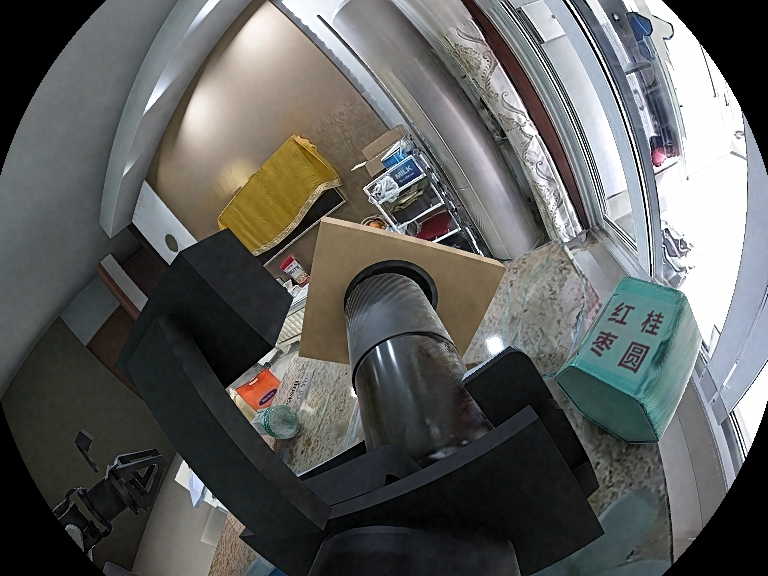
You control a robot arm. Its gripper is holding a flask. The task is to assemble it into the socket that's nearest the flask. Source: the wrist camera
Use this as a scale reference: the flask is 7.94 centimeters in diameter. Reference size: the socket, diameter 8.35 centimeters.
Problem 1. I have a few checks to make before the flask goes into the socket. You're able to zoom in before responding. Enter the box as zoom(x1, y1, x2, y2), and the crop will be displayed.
zoom(230, 180, 570, 520)
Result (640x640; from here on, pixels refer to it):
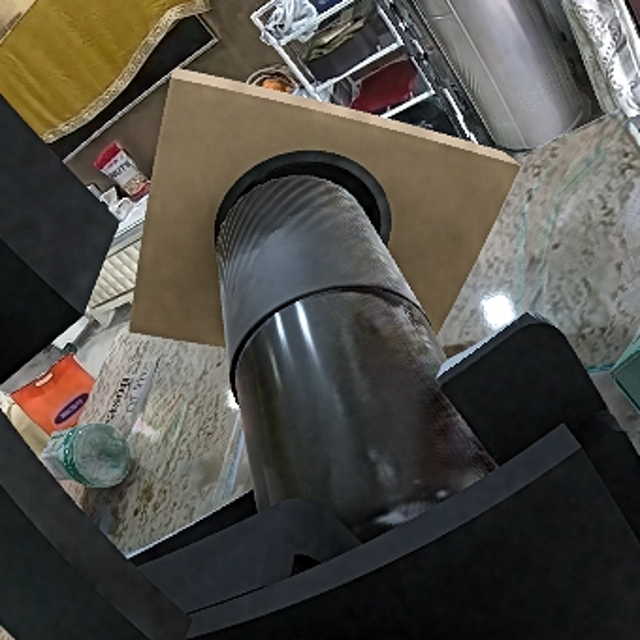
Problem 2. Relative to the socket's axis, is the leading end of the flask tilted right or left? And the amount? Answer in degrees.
left, 2.9 deg
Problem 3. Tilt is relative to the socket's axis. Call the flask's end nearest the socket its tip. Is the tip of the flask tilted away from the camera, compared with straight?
Yes
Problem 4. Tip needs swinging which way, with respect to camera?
Toward the camera.
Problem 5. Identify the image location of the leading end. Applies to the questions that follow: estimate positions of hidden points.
(294,247)
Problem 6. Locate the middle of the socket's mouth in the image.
(304,234)
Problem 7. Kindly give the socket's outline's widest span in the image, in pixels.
157 px
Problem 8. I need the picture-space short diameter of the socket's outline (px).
133 px
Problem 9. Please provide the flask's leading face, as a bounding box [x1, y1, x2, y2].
[217, 175, 369, 310]
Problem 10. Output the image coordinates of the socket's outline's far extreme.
(319,294)
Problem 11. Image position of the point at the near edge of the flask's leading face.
(277,178)
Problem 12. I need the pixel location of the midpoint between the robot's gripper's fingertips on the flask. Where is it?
(363,444)
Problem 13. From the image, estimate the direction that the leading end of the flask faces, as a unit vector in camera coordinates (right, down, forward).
[-0.15, -0.41, 0.90]
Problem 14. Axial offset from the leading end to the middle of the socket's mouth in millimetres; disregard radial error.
10.8 mm
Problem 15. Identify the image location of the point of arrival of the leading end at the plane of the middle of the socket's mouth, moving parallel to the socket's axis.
(292,236)
